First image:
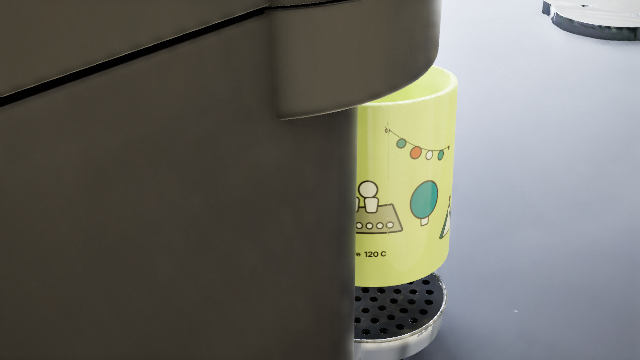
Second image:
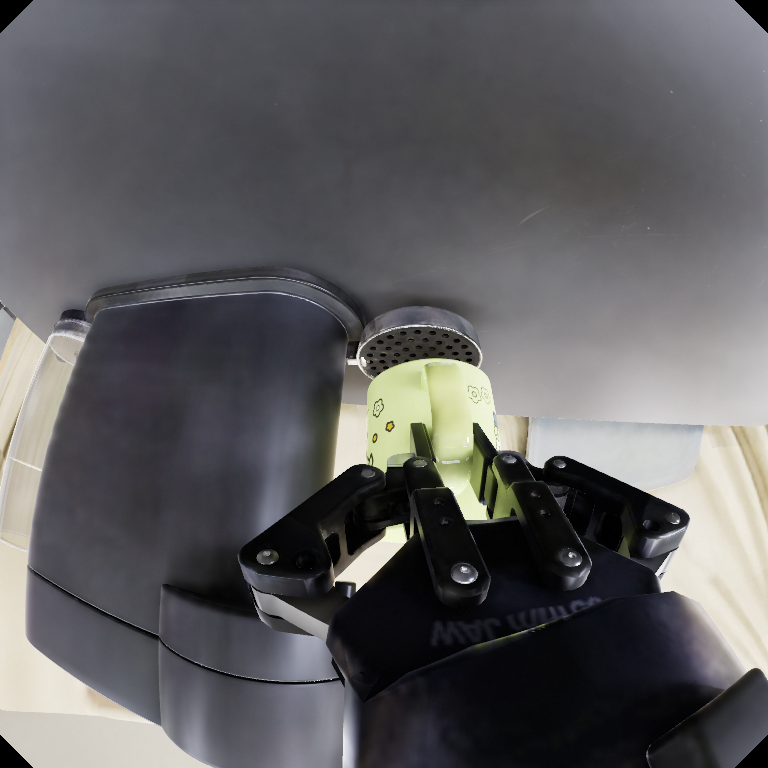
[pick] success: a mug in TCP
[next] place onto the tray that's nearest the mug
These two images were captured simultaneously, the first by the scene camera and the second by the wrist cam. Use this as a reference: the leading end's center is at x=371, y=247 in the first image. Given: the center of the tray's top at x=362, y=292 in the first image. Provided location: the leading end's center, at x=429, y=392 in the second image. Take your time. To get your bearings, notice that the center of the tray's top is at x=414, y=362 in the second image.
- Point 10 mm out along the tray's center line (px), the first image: x=362, y=277
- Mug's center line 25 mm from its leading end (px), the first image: x=371, y=206
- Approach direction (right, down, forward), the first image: [0.01, 0.88, 0.48]
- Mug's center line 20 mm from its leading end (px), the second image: x=430, y=419
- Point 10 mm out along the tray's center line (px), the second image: x=414, y=375
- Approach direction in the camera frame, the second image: [0.05, -0.90, 0.44]
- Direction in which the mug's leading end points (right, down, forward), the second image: [0.00, -0.86, 0.51]
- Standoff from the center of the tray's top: 0.0234 m
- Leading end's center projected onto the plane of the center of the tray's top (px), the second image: x=428, y=362
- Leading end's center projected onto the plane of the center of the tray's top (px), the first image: x=370, y=282

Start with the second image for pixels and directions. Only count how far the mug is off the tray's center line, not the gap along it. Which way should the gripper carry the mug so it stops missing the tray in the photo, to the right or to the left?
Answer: It should carry it to the left.

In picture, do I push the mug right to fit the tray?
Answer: No

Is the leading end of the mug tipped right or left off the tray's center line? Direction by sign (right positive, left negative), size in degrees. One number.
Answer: -3.6

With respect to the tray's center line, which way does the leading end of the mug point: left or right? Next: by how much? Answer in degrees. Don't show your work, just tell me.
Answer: 3.6° left

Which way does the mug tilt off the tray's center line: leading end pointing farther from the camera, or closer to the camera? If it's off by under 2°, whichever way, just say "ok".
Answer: Farther

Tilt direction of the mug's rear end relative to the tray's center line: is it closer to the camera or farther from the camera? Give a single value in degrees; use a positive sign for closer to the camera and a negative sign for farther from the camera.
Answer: 4.2

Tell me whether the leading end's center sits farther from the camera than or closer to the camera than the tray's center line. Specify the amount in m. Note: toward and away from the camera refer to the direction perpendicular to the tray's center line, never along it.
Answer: 0.0008 m closer
